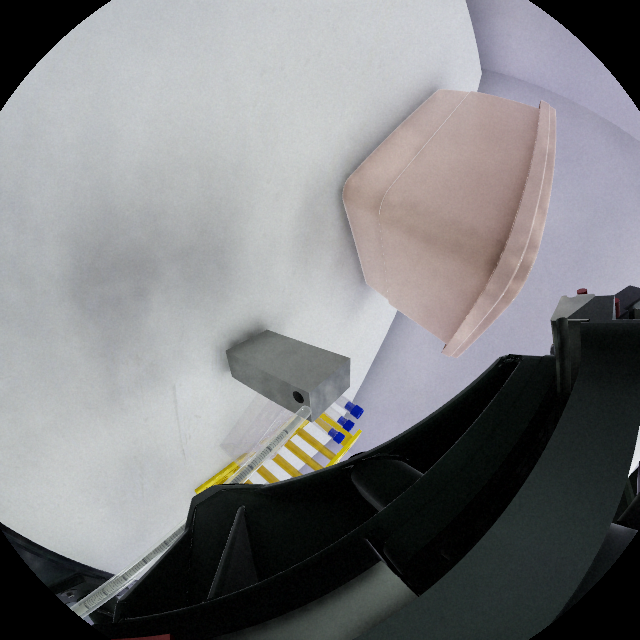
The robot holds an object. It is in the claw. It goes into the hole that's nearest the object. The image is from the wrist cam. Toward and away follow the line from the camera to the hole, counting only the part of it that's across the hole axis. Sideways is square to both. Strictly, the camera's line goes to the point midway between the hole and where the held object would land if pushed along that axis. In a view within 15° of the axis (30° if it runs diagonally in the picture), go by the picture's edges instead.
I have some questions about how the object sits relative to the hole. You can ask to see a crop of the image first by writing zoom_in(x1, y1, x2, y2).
zoom_in(250, 380, 350, 480)
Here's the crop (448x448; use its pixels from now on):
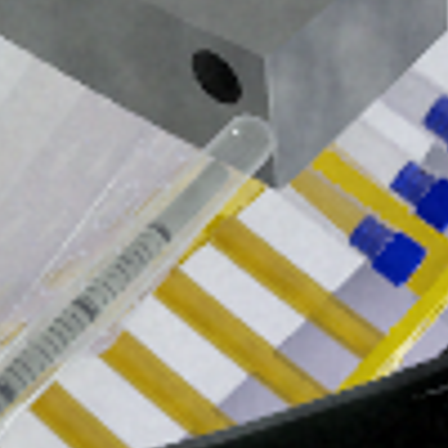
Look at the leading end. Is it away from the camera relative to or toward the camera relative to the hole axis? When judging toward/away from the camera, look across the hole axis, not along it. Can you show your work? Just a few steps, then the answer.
Leading end at (260, 127), hole at (216, 77)
Gap along the axis ≈ 4.6 mm
Pushed straight in, it lands at (284, 106)
Its miss has a component of 32.9 px toward the camera
Scale that way ≈ 4.45 px/mm
Offset = 32.9 / 4.45 = 7.4 mm
Final answer: toward
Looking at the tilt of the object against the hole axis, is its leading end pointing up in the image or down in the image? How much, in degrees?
up, 5°
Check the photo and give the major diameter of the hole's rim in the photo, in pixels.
65 px
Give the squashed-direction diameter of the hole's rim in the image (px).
35 px
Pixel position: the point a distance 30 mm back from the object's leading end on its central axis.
(96, 297)
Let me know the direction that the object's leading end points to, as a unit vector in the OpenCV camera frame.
[0.54, -0.39, 0.75]
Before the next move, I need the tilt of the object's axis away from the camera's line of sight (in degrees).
57°
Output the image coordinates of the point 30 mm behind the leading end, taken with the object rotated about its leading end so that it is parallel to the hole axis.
(78, 281)
